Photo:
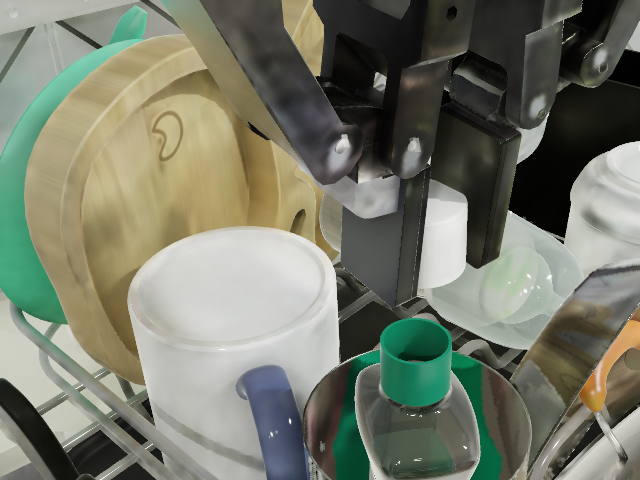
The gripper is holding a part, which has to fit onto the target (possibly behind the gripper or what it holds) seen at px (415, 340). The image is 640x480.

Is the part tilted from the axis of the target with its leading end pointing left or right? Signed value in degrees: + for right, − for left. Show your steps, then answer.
Leading end at (418, 262)
10 mm back along its center line: (418, 228)
If it were straight, that would be at (419, 228)
The difference has a component of 0.7 px left
At about 4.1 px/mm, that's 0.7 / 4.1 = 0.2 mm
Its rear end leans asin(0.2 / 10) = 1° that way, so its leading end points right
Answer: 1
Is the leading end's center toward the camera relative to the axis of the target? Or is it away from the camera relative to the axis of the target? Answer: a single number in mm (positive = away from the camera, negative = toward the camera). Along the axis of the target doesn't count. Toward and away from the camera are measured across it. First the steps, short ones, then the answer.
Leading end at (418, 262), target at (415, 340)
Gap along the axis ≈ 31.6 mm
Pushed straight on, it lands at (416, 357)
Its miss has a component of 17.5 px toward the camera
Scale that way ≈ 2.36 px/mm
Offset = 17.5 / 2.36 = 7.4 mm
Answer: -7.4
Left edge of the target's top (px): (379, 338)
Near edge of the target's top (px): (415, 364)
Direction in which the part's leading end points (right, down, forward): [0.06, 0.84, 0.53]
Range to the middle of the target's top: 23.2 cm
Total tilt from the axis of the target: 1 degree
